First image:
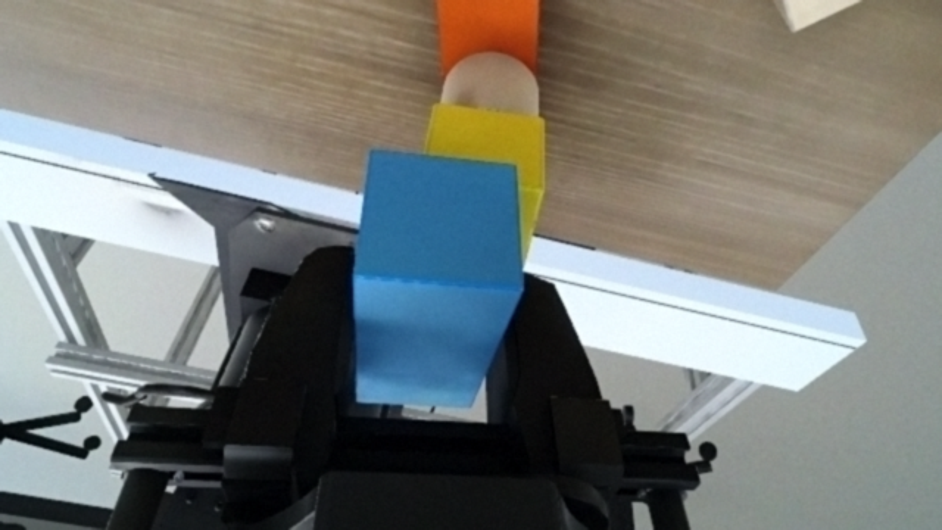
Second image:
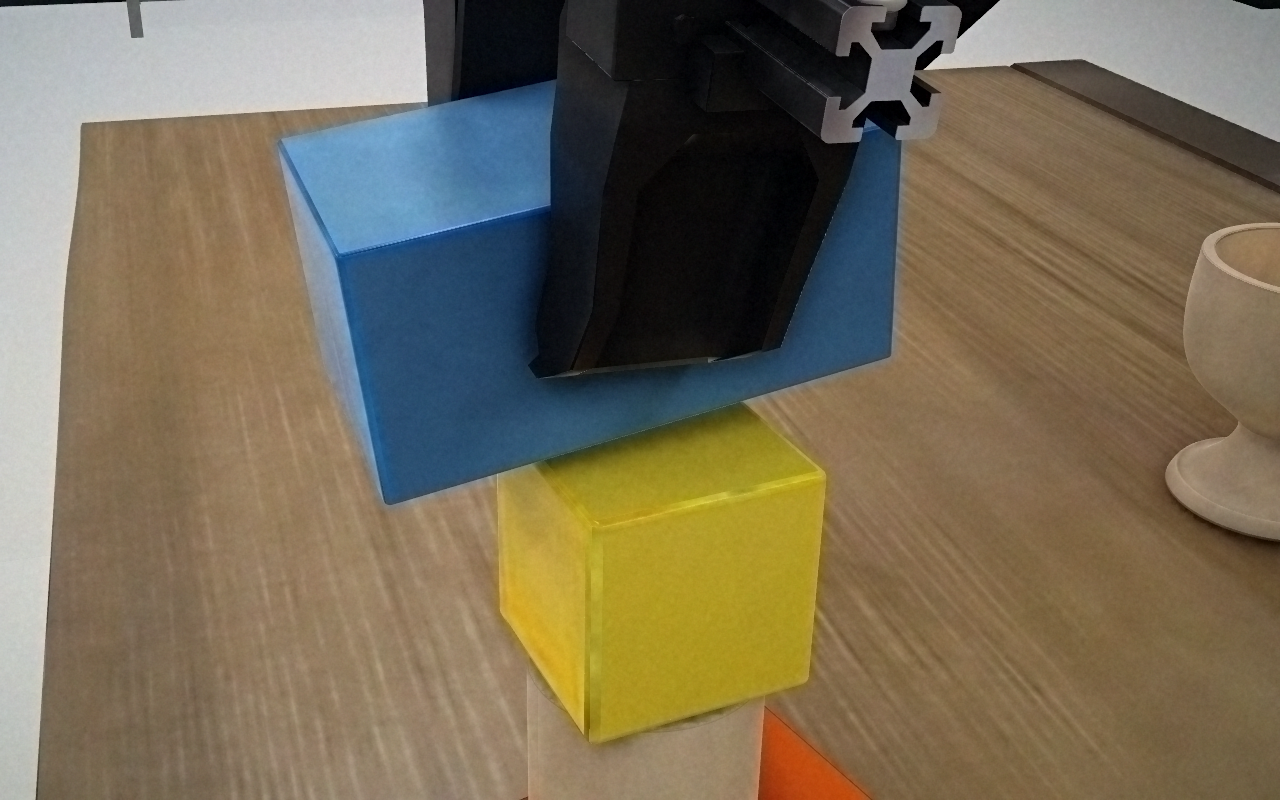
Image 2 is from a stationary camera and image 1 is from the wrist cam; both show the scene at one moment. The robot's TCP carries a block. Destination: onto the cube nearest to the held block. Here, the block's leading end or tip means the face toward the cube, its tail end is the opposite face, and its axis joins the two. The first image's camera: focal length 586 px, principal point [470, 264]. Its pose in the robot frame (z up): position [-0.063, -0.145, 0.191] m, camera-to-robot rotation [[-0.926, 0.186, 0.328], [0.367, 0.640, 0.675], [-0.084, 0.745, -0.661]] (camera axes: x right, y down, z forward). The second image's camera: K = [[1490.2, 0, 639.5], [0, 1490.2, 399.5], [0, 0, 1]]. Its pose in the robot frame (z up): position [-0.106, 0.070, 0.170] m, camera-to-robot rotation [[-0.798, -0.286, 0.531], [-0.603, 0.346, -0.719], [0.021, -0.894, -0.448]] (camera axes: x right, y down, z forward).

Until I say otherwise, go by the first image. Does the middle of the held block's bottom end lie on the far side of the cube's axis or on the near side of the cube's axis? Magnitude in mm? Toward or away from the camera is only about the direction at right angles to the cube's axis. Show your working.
The first image: leading end at [431, 243], cube at [475, 226]
The second image: leading end at [604, 363], cube at [657, 440]
Let g be the gap along the axis, d the offset away from the first image's camera, and s the offset to the right in the first image
s ≈ -10.0 mm
In the first image it looks 5.4 mm out along the axis: 0.7 g + 0.71 d + 0.03 s = 5.4
In the second image it looks 8.9 mm out along the axis: 0.88 g - 0.2 d - 0.43 s = 8.9
Solving: g = 5.8 mm, d = 2.3 mm
Answer: 2.3 mm to the far side
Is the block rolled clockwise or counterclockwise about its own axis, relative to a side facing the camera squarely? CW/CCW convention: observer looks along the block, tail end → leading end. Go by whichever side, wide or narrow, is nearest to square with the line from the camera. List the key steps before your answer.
Across its leading end, its midline runs from [368, 238] to [492, 249]
Square to the camera, that would run from [368, 240] to [492, 246]
So it's rolled about 4° clockwise
Answer: Clockwise
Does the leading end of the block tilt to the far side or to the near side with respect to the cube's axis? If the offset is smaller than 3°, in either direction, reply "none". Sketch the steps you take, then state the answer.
Leading end at [431, 243]
20 mm back along its center line: [427, 316]
If it were straight, that would be at [419, 309]
The difference has a component of 7.1 px to the far side
At about 2.67 px/mm, that's 7.1 / 2.67 = 2.7 mm
Its tail end leans asin(2.7 / 20) = 8° that way, so its leading end points to the near side
Answer: Near side
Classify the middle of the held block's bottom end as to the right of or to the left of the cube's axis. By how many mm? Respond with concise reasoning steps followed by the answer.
Leading end at [431, 243], cube at [475, 226]
Gap along the axis ≈ 5.8 mm
Pushed straight on, it lands at [434, 226]
Its miss has a component of 40.5 px left
Scale that way ≈ 4.04 px/mm
Offset = 40.5 / 4.04 = 10.0 mm
Answer: 10.0 mm left
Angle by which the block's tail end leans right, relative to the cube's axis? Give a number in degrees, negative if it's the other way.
6
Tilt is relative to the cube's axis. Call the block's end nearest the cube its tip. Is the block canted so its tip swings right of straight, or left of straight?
Left
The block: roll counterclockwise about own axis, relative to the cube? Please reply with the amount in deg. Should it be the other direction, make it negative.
-4
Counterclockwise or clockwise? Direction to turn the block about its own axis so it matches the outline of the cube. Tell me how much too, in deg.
4° counterclockwise
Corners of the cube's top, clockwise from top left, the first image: [417, 171], [546, 188], [524, 272], [414, 258]
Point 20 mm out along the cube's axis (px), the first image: [468, 288]
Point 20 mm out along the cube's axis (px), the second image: [661, 278]
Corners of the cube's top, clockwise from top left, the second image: [489, 410], [710, 367], [836, 472], [591, 529]
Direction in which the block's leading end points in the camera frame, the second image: [0.06, 0.82, 0.57]
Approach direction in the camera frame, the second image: [-0.02, 0.89, 0.45]
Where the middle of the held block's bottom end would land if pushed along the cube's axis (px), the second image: [604, 407]
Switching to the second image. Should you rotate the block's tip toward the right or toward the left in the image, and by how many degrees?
Toward the left, 5°
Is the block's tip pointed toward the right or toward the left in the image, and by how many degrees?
Toward the right, 5°
